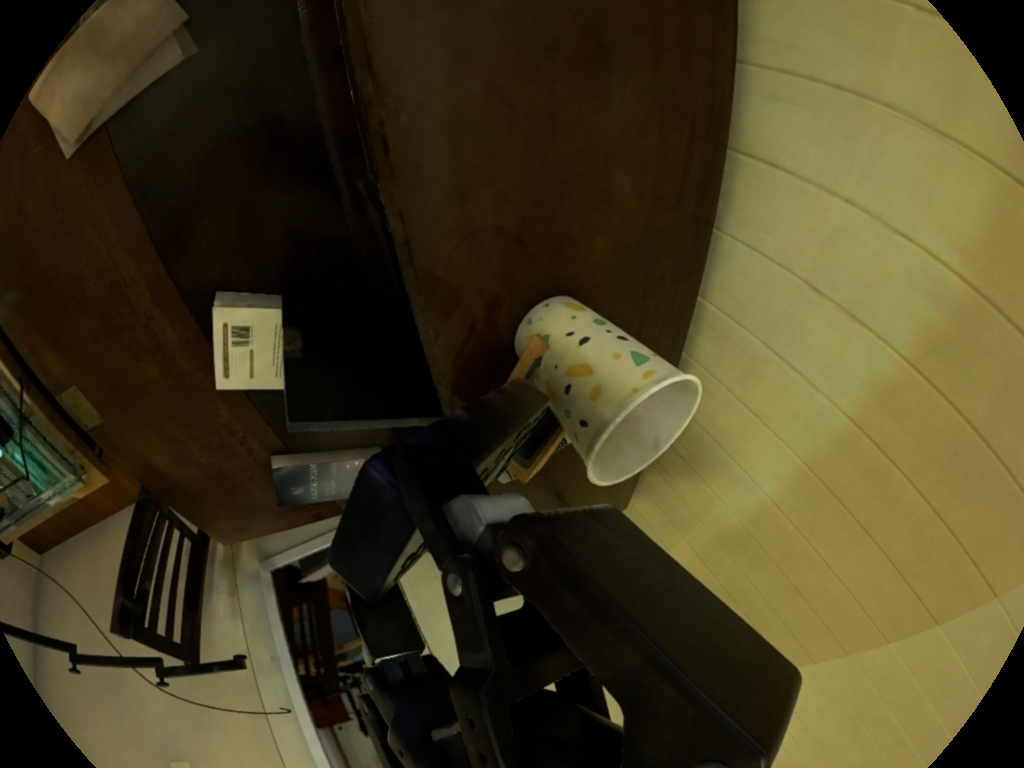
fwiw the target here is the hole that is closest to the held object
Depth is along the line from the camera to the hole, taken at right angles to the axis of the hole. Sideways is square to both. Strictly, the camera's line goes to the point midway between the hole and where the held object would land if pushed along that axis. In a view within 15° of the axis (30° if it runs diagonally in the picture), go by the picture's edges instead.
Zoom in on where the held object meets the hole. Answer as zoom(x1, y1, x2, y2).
zoom(260, 200, 710, 650)
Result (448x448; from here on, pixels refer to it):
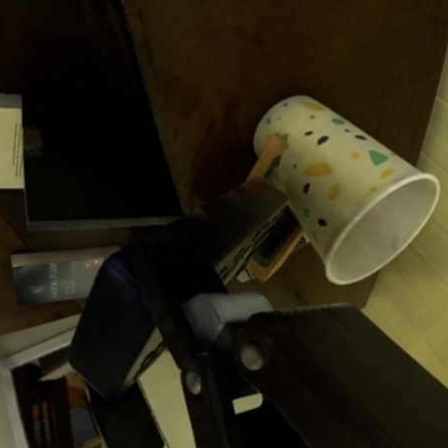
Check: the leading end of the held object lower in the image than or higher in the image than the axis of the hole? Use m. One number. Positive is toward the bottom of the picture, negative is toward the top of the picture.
-0.0027
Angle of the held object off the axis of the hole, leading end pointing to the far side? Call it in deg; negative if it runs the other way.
8.1
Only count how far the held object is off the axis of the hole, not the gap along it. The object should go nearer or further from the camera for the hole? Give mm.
Nearer, 2.0 mm.
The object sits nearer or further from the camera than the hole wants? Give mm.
Further, 2.0 mm.
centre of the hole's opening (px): (271, 214)
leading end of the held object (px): (252, 221)
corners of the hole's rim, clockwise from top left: (276, 163), (314, 191), (267, 260), (234, 233)
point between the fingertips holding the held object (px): (127, 308)
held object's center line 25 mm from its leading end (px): (237, 234)
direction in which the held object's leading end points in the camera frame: [0.33, -0.19, 0.92]
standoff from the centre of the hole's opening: 0.0208 m
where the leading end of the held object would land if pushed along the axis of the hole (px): (267, 212)
